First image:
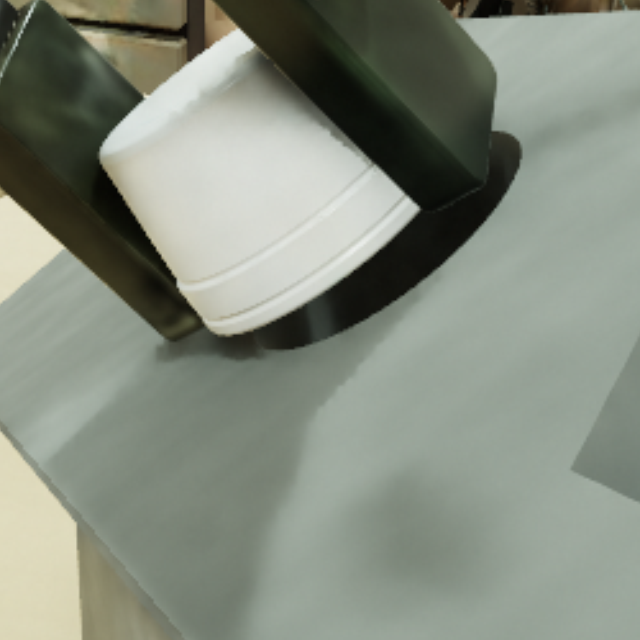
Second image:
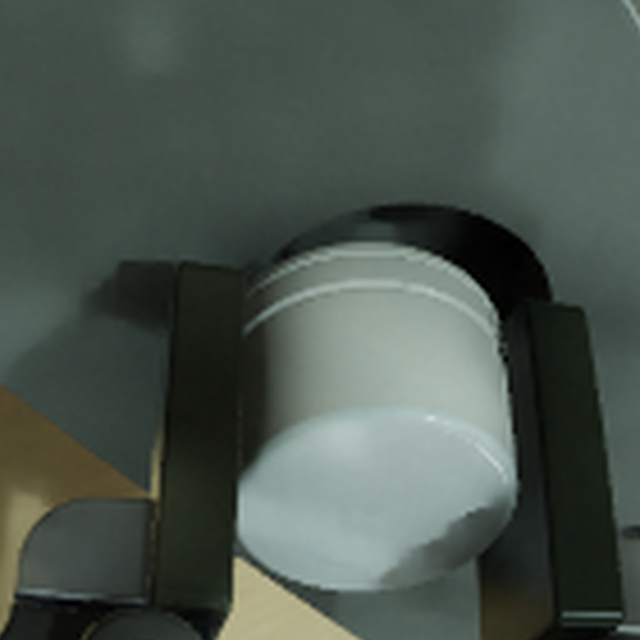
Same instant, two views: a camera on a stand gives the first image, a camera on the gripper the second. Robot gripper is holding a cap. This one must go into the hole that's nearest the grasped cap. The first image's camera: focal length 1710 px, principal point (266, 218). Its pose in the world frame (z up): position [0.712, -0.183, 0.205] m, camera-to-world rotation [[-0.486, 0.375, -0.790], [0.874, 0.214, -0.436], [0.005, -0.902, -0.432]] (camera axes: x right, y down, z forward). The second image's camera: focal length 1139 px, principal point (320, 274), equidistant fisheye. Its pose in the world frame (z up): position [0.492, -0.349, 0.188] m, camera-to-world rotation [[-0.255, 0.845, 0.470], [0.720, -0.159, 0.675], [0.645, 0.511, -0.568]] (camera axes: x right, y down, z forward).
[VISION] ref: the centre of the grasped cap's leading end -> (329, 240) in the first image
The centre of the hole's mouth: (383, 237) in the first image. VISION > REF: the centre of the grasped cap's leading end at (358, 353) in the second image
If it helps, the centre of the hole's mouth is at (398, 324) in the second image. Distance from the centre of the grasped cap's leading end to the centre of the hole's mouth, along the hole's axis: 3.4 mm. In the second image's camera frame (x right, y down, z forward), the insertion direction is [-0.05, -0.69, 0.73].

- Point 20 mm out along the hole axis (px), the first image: (274, 97)
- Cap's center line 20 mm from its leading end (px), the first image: (221, 96)
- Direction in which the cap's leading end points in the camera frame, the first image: [0.59, 0.78, 0.22]
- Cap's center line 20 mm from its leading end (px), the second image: (372, 488)
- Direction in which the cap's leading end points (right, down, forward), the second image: [-0.04, -0.64, 0.77]
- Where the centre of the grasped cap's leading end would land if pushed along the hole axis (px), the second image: (356, 332)
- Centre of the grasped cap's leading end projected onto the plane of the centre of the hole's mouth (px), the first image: (347, 262)
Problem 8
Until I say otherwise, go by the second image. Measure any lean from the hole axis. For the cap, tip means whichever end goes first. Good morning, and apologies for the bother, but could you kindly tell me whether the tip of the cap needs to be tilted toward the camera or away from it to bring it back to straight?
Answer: Toward
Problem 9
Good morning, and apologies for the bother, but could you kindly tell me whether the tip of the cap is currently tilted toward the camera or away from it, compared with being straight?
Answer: Away
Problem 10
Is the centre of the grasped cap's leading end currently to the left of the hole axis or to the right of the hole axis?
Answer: Left
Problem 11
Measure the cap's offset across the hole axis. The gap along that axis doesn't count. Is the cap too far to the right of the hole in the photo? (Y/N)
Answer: N
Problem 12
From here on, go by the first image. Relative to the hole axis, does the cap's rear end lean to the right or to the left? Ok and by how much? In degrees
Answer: Right, 1 degree
